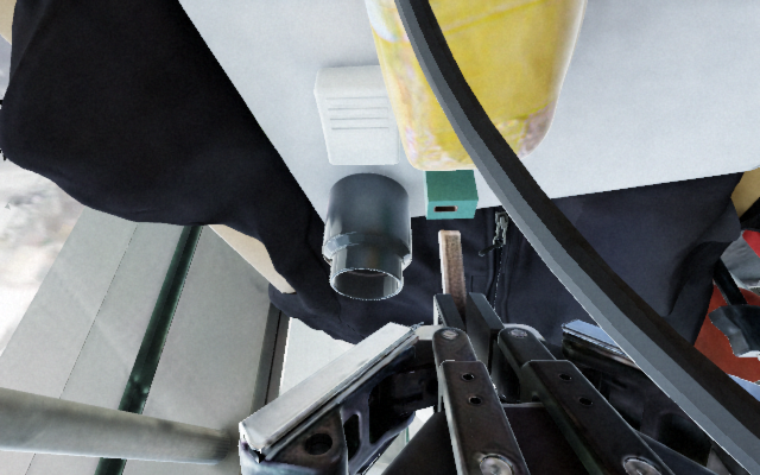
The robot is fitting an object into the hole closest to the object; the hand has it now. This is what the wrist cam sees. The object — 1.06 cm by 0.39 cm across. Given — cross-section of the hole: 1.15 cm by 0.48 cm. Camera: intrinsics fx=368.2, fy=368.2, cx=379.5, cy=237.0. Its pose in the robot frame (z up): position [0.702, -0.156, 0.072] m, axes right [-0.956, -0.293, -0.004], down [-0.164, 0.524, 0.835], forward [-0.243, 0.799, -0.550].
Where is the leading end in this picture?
(448,231)
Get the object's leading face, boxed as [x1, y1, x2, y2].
[437, 229, 460, 233]
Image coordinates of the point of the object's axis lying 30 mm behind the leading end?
(454,288)
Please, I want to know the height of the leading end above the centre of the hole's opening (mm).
15.9 mm
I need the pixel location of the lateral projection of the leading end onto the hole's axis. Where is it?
(448,233)
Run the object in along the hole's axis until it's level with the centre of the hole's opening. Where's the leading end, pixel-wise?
(445,206)
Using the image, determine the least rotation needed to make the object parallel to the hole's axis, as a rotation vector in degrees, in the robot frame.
[9, 3, 0]
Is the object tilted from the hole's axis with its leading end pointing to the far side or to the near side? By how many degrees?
near side, 9°
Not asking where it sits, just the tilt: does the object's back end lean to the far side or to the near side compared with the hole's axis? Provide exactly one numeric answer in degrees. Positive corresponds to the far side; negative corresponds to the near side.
9
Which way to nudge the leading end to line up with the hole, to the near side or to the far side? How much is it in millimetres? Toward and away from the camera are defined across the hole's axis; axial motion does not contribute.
far side, 1.9 mm
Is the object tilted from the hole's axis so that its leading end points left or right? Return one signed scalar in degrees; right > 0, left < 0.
1
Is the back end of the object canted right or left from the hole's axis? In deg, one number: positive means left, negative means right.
1
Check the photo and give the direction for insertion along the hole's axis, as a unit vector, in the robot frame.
[0.00, 0.00, -1.00]
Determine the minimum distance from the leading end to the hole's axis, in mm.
1.9 mm
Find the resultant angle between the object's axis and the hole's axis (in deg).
9°
